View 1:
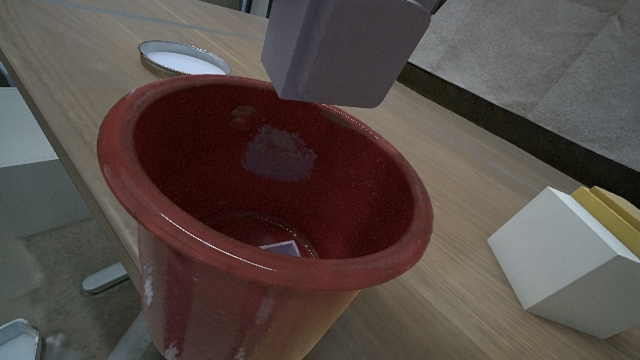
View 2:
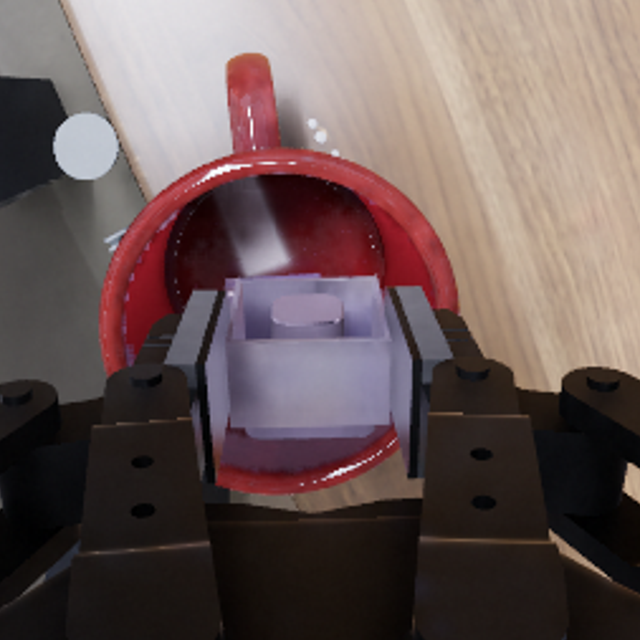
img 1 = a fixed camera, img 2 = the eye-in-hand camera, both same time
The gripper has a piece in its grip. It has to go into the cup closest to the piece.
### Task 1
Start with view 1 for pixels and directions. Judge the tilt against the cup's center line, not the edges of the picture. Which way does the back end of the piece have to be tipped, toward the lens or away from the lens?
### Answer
Away from the lens

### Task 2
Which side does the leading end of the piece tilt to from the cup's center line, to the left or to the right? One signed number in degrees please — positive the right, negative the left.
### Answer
-2

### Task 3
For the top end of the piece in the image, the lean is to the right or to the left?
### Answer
right

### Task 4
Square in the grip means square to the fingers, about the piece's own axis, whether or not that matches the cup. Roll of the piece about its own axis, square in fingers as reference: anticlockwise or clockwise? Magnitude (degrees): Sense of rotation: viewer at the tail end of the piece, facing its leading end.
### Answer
0 deg

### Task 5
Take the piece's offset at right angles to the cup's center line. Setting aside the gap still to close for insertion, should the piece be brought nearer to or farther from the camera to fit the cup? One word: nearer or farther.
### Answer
nearer

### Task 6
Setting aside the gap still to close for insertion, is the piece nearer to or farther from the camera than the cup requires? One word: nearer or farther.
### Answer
farther
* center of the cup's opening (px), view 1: (297, 140)
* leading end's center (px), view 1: (318, 85)
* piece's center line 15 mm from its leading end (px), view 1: (338, 35)
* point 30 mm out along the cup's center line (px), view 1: (335, 36)
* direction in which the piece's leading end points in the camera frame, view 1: [-0.36, 0.64, 0.67]
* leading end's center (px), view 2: (307, 316)
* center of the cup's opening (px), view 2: (281, 335)
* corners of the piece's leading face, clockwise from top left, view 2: (236, 279), (377, 276), (376, 351), (241, 354)
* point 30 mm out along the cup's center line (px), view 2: (285, 377)
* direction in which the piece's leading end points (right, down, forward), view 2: [-0.05, -0.31, 0.95]
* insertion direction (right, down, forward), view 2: [-0.11, -0.17, 0.98]
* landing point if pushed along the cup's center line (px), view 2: (304, 299)
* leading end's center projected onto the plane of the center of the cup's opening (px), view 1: (303, 127)

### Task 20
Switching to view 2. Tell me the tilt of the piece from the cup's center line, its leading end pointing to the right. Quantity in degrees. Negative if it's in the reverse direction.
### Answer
4

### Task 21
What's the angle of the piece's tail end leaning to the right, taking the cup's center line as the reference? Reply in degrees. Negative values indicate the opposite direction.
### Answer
-4

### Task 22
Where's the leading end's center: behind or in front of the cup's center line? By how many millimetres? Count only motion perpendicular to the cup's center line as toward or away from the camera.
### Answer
in front, 8 mm

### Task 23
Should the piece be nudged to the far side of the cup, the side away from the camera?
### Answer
Yes

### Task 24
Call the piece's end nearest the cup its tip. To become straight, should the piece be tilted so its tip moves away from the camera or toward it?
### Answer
It should be tilted so its tip moves away from the camera.

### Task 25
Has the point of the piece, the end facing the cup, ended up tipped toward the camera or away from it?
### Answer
Toward the camera
